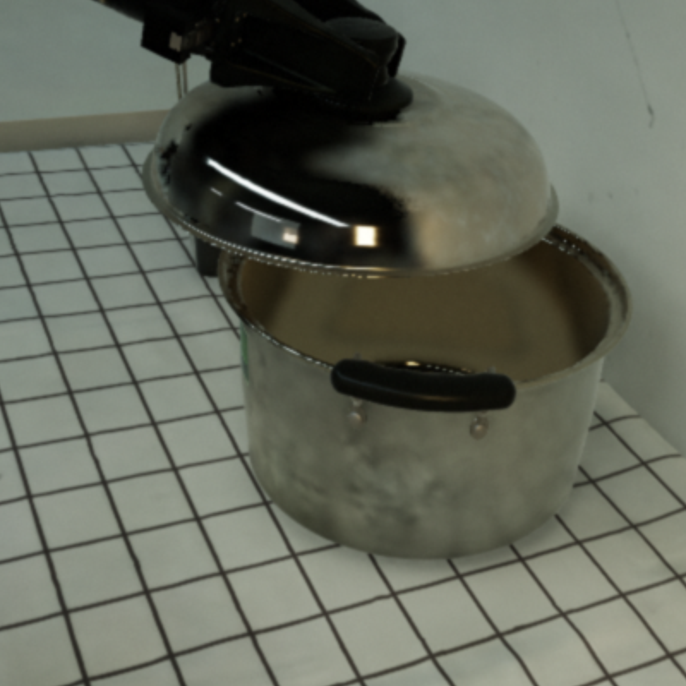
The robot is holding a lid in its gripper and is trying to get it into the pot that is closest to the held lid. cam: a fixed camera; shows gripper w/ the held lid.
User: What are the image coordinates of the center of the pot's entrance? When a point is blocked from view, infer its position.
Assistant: [431, 273]
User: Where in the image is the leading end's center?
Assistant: [357, 180]
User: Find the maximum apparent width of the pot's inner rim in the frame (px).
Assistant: 404 px
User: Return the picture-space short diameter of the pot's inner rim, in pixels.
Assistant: 191 px
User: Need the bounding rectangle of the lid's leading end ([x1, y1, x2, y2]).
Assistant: [142, 106, 557, 277]
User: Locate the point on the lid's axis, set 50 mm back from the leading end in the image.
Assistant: [360, 84]
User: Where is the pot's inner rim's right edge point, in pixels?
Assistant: [625, 291]
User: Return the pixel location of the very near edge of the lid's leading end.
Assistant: [344, 276]
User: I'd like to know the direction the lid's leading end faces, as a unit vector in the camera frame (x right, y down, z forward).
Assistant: [-0.13, 0.77, 0.63]
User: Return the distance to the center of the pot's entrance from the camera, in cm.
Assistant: 59.6 cm
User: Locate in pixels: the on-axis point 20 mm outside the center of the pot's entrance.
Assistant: [434, 239]
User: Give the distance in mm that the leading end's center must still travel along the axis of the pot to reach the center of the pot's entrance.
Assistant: 42.4 mm
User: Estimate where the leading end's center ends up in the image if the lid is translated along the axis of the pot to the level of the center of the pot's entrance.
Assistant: [355, 253]
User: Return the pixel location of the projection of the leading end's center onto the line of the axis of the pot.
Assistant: [437, 200]
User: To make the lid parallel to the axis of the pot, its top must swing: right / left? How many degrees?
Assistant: 0°
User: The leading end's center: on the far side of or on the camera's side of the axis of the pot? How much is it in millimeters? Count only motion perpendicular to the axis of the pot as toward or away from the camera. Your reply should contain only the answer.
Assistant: Far side, 15.1 mm
